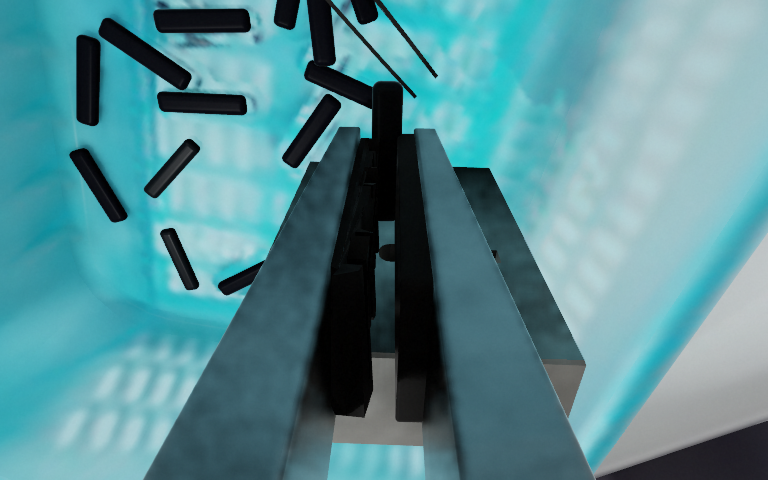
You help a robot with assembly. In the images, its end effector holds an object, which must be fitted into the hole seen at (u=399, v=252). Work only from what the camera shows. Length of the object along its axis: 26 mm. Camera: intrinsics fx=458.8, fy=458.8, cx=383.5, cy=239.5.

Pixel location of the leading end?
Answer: (385, 219)
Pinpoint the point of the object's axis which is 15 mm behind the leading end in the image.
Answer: (386, 145)
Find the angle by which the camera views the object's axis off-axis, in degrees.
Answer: 62
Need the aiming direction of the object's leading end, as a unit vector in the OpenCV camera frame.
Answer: [-0.02, 0.86, 0.50]
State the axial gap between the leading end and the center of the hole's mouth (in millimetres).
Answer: 12
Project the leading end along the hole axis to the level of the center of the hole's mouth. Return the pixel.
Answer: (383, 270)
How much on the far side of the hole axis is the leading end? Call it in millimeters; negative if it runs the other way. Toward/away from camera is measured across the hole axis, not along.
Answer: -7
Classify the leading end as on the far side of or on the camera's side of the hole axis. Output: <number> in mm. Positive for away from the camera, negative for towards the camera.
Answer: -7
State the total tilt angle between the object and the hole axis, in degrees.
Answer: 1
